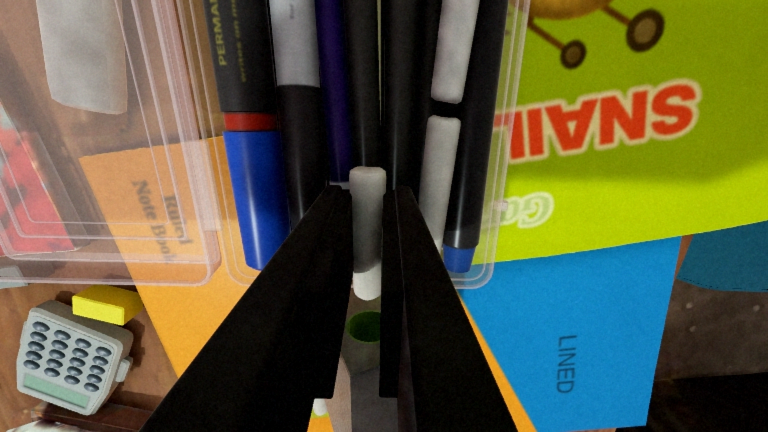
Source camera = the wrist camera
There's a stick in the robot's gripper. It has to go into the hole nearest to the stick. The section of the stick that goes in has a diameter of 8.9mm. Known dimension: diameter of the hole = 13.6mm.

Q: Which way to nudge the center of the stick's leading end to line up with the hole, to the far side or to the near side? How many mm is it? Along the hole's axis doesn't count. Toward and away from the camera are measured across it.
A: near side, 0.4 mm
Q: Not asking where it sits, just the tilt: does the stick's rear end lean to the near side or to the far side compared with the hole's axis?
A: near side
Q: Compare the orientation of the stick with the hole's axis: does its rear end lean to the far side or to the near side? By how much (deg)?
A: near side, 3.7°
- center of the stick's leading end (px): (368, 292)
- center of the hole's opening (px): (370, 325)
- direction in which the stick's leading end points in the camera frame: [-0.02, 0.93, 0.37]
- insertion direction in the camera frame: [-0.01, 0.95, 0.31]
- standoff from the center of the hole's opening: 11.1 mm
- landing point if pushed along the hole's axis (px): (368, 324)
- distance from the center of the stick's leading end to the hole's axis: 0.7 mm
